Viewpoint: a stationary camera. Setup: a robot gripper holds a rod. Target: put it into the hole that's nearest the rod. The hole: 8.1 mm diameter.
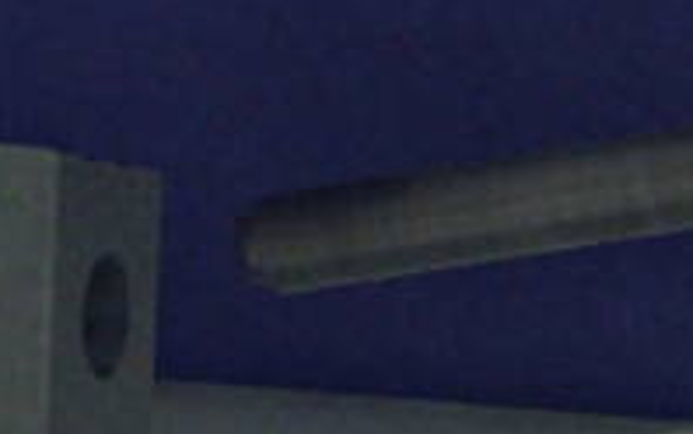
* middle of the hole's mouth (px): (106, 316)
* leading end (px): (244, 249)
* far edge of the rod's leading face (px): (261, 251)
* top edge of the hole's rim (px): (109, 252)
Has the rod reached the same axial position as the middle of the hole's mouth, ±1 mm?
no
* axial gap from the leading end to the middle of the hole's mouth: 9 mm
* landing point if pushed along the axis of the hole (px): (96, 236)
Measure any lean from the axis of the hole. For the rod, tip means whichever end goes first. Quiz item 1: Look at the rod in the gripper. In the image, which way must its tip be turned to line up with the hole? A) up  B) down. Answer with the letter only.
A
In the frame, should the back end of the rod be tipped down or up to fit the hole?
down
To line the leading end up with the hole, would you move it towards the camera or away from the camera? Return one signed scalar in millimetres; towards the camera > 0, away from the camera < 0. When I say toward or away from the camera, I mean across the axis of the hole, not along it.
-2
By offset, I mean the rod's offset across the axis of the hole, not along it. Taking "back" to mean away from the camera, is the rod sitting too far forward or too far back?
too far forward
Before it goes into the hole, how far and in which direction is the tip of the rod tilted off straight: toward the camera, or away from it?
4° away from the camera
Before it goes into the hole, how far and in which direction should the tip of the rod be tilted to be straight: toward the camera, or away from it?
4° toward the camera
